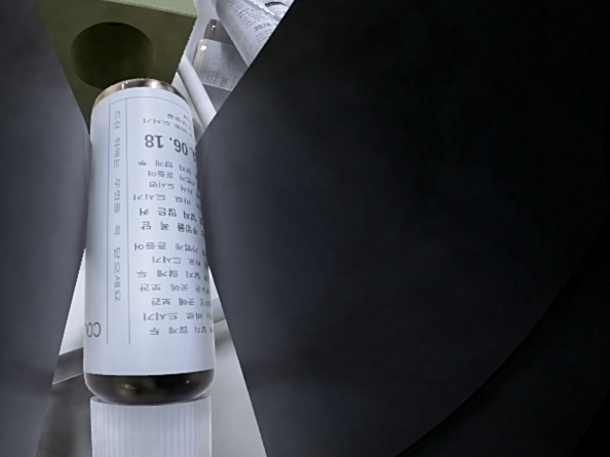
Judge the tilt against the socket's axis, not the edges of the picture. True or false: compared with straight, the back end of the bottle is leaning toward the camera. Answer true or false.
false
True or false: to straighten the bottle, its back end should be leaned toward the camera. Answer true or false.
true
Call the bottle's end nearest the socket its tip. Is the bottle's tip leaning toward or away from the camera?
It's leaning toward the camera.
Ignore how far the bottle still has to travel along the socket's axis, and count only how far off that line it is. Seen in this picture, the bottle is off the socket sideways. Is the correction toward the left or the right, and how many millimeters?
Toward the left, 7.6 mm
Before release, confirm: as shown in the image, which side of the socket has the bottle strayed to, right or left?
Right
